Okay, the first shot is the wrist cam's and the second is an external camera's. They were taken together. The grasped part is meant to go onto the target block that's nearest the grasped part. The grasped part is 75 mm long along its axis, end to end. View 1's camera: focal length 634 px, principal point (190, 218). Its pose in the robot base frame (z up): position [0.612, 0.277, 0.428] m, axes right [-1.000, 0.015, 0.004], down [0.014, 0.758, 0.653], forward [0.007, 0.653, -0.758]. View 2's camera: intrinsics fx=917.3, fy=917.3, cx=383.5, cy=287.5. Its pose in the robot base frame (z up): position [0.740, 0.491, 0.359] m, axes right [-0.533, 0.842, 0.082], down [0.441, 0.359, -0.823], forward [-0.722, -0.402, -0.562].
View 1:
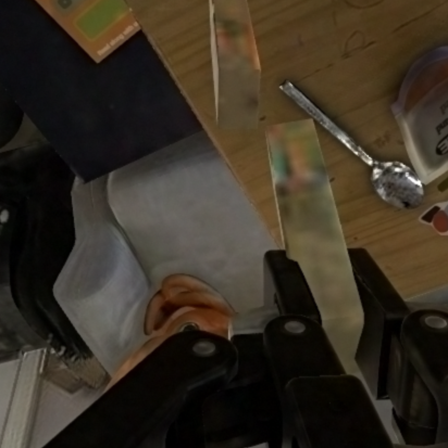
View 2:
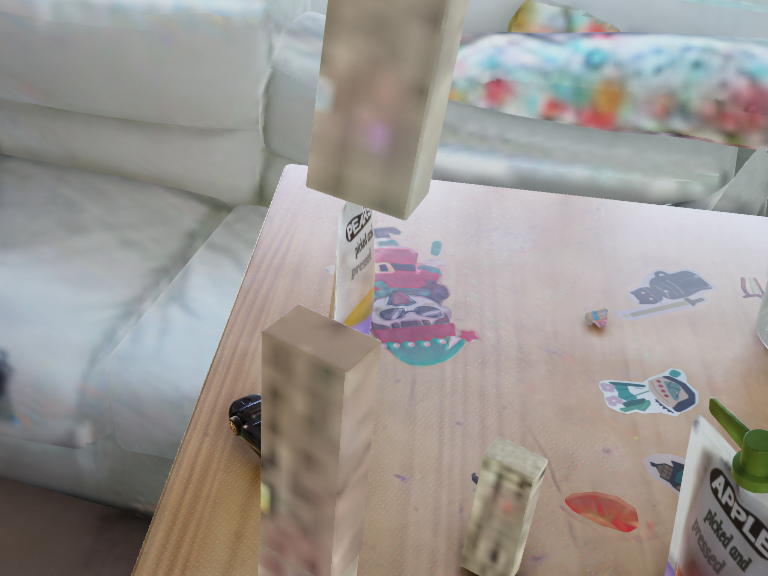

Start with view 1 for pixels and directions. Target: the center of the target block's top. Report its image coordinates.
(238, 100)
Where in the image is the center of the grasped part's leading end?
(291, 152)
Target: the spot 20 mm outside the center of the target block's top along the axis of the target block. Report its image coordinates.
(242, 130)
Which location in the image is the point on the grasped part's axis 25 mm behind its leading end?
(303, 204)
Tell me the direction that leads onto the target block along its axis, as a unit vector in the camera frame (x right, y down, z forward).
[0.00, -0.65, 0.76]
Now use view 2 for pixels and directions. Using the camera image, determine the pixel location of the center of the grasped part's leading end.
(367, 191)
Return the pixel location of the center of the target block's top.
(321, 335)
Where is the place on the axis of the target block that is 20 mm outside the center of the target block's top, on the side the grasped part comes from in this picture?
(325, 265)
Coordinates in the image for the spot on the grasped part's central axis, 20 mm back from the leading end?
(380, 111)
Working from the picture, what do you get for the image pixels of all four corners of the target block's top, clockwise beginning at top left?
(259, 330), (298, 301), (383, 340), (347, 373)
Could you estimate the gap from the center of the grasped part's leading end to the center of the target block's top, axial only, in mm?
33
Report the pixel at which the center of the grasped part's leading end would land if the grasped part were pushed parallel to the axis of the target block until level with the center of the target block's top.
(358, 306)
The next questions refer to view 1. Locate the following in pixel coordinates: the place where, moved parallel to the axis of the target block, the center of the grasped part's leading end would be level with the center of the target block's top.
(280, 100)
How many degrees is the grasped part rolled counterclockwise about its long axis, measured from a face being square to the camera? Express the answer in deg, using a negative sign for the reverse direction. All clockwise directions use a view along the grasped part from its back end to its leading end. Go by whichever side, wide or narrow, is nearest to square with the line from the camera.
-5
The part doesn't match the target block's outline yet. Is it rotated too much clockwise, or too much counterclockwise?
It's rotated too much counterclockwise.
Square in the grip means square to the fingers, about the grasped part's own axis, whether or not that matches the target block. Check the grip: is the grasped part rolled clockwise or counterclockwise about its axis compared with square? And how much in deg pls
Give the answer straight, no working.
11 deg counterclockwise
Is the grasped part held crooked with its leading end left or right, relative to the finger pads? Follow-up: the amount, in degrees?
1 deg right
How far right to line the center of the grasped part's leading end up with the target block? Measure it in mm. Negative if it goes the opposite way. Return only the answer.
-15
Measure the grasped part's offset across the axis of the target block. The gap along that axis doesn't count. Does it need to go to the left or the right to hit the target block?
left
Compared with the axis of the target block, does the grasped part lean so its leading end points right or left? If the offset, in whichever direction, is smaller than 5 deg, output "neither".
neither
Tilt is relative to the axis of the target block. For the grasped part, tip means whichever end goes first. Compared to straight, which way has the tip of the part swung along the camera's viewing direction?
Toward the camera
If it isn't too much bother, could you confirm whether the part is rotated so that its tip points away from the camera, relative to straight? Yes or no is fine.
No
